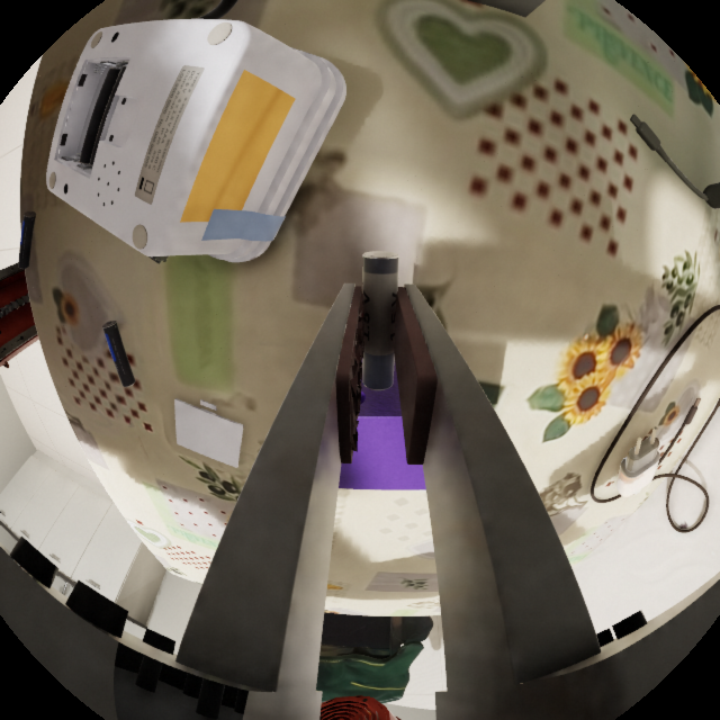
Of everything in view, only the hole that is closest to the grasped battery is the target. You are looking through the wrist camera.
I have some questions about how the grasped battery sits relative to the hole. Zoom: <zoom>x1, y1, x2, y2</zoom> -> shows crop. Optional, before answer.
<zoom>270, 260, 460, 450</zoom>
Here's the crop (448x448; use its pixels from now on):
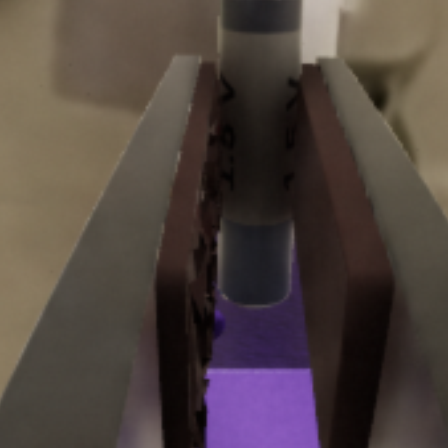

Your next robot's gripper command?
Swing the grasped battery's rear end 5.2 degrees left, pivoting on its leading end. Move the grasped battery 9.9 mm left and 0.8 mm away from the camera. Then slide it straight in.

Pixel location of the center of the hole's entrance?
(188, 325)

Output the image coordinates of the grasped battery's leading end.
(254, 296)

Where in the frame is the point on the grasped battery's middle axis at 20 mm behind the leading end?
(257, 168)

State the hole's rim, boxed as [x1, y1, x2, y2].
[152, 305, 225, 348]

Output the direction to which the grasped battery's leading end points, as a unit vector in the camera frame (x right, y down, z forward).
[0.00, 0.88, 0.48]

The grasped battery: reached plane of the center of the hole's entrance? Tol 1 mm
no

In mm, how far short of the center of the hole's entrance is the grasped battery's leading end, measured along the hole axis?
4.4 mm

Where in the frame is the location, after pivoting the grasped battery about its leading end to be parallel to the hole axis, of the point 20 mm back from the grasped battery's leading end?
(244, 169)

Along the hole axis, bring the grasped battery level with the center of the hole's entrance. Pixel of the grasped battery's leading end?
(256, 321)
